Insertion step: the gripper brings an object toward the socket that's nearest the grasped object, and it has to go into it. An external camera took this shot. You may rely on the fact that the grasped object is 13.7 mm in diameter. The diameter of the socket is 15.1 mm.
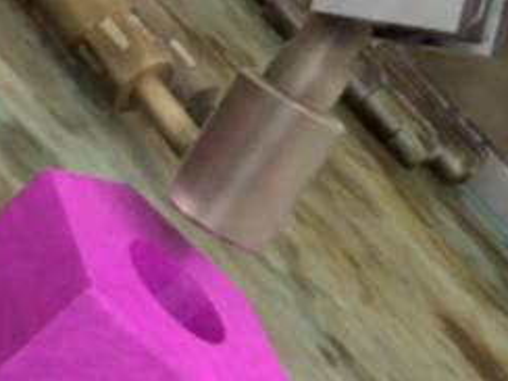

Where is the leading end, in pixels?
x=212, y=222

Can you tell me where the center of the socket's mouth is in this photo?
x=177, y=291

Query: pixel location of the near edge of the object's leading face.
x=202, y=229

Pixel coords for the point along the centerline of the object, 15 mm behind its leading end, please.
x=282, y=113

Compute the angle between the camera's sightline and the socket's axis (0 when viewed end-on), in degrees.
72

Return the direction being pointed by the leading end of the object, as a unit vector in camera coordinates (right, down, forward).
[-0.48, 0.83, 0.29]

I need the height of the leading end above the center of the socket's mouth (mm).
5.7

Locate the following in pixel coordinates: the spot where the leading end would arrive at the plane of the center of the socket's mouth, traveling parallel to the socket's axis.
x=178, y=254

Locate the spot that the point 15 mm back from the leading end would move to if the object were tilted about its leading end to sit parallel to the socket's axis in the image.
x=309, y=136

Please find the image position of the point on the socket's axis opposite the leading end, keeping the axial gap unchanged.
x=214, y=258

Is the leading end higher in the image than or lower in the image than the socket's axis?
higher

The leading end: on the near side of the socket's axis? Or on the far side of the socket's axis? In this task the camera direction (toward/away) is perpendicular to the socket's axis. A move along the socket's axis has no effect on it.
far side

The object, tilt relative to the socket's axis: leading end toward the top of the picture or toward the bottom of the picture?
down
